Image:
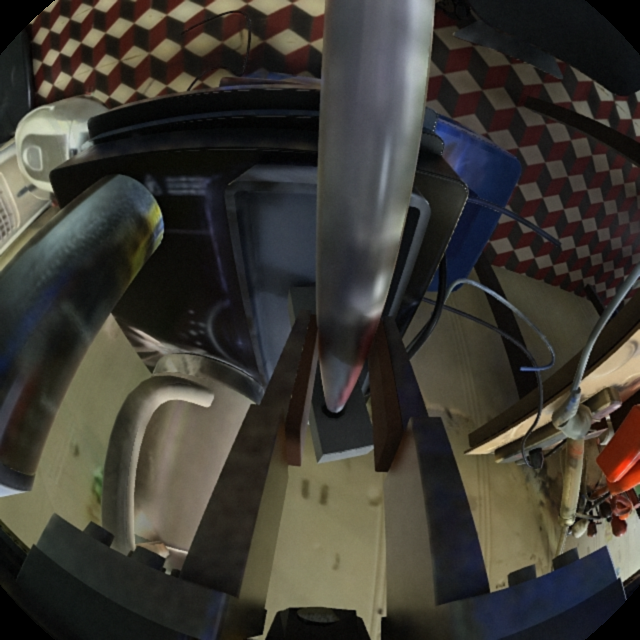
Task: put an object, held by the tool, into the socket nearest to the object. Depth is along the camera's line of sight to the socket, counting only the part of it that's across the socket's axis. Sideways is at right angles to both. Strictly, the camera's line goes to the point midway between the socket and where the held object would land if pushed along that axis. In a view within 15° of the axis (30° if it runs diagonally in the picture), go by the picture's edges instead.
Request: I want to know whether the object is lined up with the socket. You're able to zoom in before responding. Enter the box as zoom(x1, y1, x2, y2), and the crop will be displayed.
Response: zoom(290, 330, 390, 430)
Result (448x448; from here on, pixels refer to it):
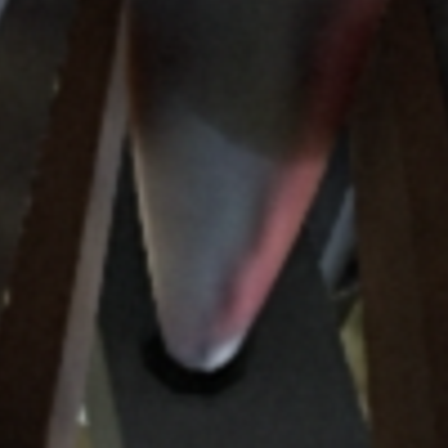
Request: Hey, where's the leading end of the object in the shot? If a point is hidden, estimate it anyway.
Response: (201,333)
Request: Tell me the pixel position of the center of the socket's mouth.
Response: (196,340)
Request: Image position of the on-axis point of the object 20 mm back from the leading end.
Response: (217,229)
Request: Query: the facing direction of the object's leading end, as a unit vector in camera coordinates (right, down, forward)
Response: [-0.03, 0.69, 0.73]
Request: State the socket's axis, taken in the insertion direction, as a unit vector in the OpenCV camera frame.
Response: [-0.14, 0.64, 0.76]
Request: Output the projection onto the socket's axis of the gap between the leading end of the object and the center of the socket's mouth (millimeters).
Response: 3.0
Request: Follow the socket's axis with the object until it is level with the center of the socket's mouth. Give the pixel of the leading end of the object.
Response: (195,344)
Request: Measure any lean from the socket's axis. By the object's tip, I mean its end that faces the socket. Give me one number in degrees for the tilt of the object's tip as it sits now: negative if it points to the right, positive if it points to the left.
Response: -7°
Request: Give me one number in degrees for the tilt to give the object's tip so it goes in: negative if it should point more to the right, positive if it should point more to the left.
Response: +7°
